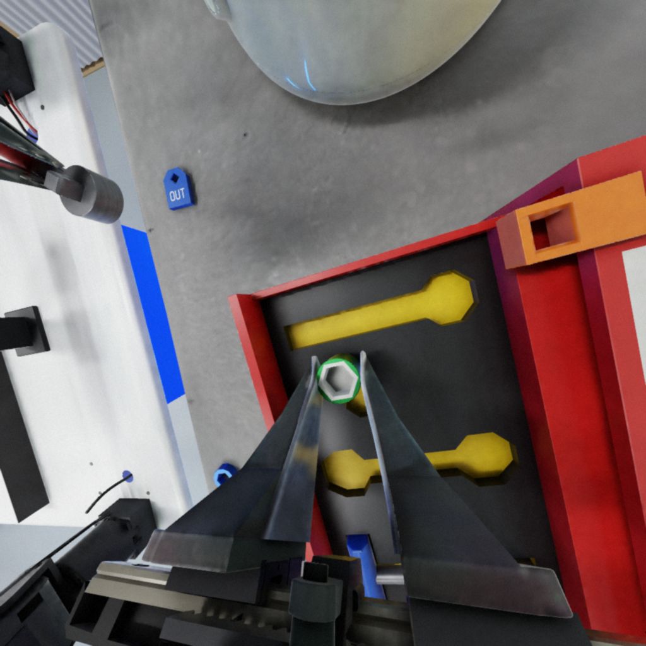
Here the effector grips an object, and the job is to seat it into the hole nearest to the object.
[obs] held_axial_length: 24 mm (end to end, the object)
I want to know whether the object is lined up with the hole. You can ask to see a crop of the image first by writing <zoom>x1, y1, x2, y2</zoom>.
<zoom>260, 310, 420, 470</zoom>
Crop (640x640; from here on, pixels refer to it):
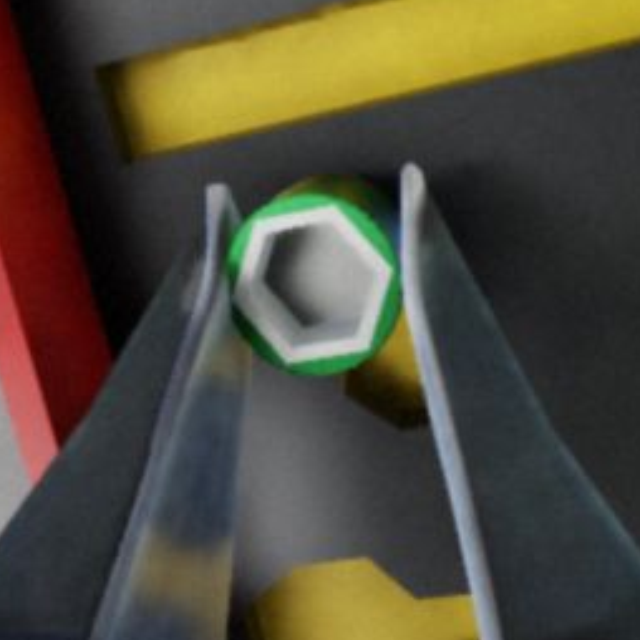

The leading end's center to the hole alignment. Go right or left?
right

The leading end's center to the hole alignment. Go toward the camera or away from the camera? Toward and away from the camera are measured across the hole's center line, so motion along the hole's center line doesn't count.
away

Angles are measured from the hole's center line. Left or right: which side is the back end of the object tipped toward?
Left

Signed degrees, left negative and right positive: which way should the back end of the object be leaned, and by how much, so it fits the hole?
+3°

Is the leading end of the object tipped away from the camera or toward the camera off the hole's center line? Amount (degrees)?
away, 9 degrees

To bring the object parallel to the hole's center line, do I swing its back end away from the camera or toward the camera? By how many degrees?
away, 9 degrees

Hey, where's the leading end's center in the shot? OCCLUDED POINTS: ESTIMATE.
(335, 248)

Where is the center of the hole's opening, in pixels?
(412, 350)

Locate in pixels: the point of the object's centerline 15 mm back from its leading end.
(321, 269)

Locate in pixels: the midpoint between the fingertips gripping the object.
(321, 209)

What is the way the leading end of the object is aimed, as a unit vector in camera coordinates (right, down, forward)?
[0.22, 0.04, 0.98]

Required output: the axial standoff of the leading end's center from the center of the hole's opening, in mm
3.6 mm

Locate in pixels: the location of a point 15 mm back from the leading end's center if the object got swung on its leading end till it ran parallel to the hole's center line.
(324, 286)

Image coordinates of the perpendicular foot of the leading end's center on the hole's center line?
(411, 361)

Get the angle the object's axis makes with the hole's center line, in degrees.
9 degrees
